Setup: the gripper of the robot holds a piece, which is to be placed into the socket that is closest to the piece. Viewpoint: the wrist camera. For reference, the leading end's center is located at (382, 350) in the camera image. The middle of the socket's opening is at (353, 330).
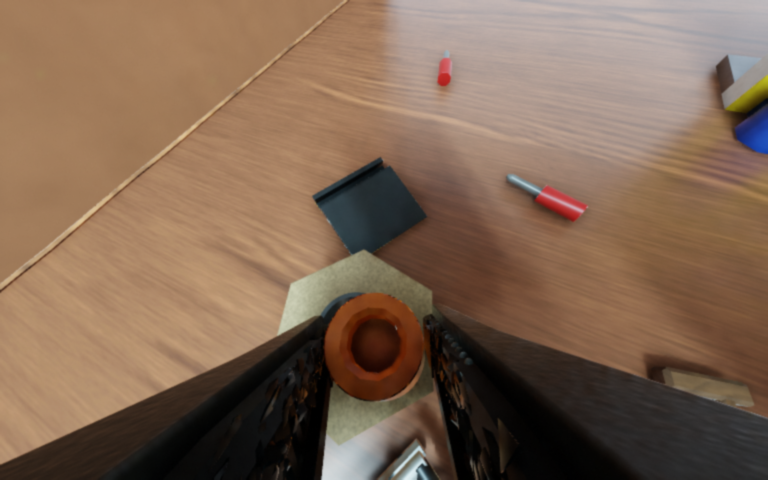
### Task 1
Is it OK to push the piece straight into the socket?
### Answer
No. Move the piece 1.50 cm to the left and 0.93 cm toward the top of the picture. Then guide it straight in.

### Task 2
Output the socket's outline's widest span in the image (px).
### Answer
74 px

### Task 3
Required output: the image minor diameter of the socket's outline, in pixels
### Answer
67 px

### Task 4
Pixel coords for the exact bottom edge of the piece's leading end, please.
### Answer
(381, 401)

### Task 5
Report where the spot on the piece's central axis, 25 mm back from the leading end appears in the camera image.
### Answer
(374, 342)

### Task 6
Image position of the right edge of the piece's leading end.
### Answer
(424, 350)

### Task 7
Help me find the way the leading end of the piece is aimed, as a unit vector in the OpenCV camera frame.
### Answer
[0.07, 0.48, 0.88]

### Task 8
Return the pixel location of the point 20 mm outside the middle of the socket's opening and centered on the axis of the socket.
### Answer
(342, 323)

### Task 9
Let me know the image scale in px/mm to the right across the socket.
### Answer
2.2

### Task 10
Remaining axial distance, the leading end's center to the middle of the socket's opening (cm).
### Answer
Unclear when looking along the axis: about 1.80 to 3.10 cm. A side view would settle it.

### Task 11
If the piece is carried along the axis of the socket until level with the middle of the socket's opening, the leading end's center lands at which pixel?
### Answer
(386, 353)

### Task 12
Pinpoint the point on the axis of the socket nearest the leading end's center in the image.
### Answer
(342, 323)
